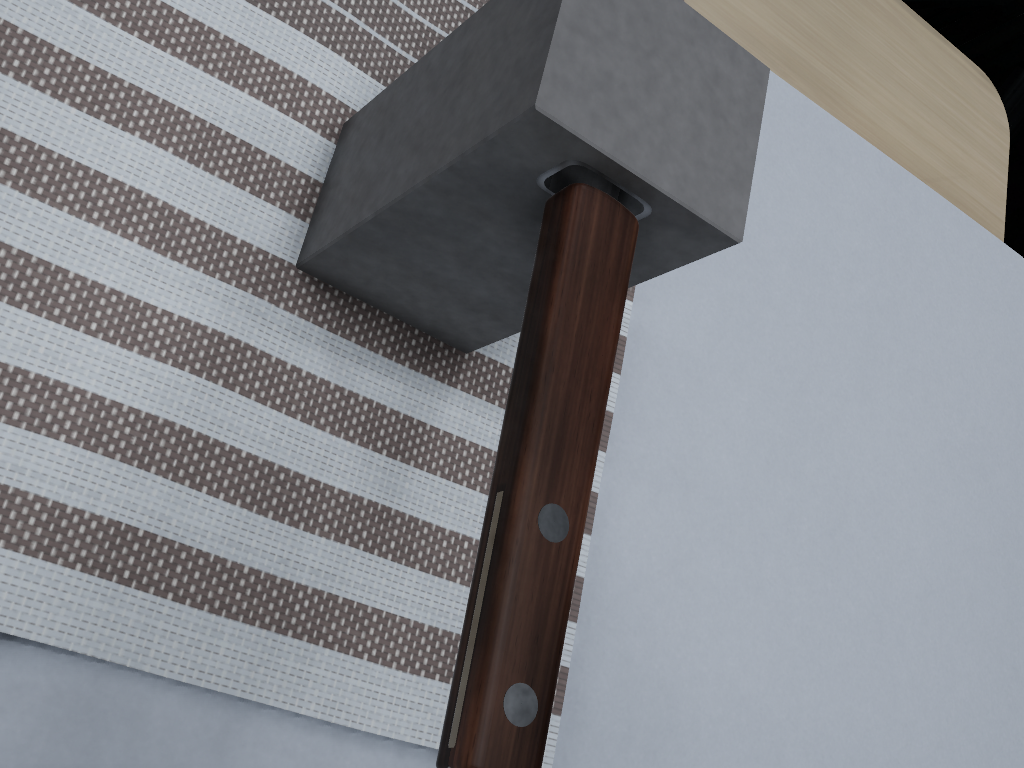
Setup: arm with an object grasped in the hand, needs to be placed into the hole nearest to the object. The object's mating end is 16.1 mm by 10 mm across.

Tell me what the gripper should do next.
Swing the object's rear end 4° to the far side, pivoting on its leading end. Move the object 3 mm to the far side. Then push it straight in.
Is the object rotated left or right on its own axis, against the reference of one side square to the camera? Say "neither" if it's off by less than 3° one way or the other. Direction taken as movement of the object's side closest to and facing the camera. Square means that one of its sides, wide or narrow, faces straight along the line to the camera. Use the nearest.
Right
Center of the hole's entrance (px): (594, 195)
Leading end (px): (594, 204)
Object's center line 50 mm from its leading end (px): (545, 461)
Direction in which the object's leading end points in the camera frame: [0.19, -0.88, 0.45]
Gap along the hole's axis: 3 mm
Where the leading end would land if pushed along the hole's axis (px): (598, 188)
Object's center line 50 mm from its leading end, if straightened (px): (535, 467)
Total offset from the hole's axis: 3 mm
